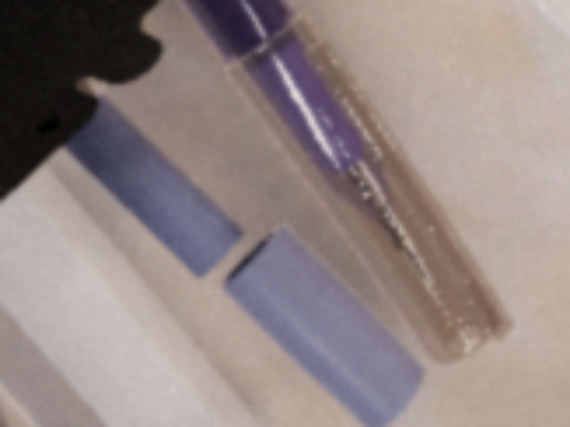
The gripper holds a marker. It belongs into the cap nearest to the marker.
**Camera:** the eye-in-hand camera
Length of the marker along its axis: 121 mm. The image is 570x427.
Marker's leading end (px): [222, 255]
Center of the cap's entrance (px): [249, 257]
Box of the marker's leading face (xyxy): [199, 232, 245, 279]
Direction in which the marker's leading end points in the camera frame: [0.71, 0.69, -0.10]
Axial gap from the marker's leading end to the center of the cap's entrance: 3 mm
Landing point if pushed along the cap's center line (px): [237, 270]
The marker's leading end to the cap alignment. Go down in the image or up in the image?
Up
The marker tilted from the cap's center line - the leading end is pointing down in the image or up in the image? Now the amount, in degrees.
0.2° up
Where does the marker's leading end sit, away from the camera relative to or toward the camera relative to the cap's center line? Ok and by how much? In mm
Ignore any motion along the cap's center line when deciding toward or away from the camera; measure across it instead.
Hard to tell from this view: probably between 16 mm toward and 12 mm away. I'd look again from closer, or from another side.
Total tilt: 0.5°
